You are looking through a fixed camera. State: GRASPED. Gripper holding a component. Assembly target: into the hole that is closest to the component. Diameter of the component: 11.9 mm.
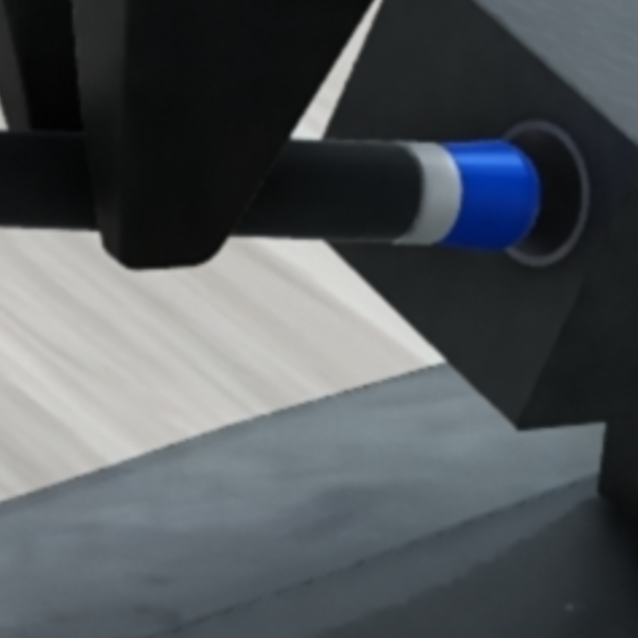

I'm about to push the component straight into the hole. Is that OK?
No. Tilt the component's back end 2.8 degrees down in the image and 4.5 degrees towards the camera, pivoting on its leading end. Move the component 1 mm away from the camera. Then slide it straight in.
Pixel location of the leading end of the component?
[512, 196]
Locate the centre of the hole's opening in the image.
[535, 193]
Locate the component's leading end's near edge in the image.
[546, 195]
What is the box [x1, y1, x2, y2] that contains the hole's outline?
[490, 129, 582, 256]
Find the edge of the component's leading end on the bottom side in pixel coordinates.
[511, 248]
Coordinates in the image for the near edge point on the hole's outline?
[582, 191]
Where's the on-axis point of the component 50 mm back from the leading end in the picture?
[123, 182]
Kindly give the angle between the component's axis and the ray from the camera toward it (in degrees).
49.5 degrees
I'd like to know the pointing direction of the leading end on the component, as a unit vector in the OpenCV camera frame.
[0.67, 0.03, 0.74]
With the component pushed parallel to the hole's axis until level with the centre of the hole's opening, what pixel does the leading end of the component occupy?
[540, 195]
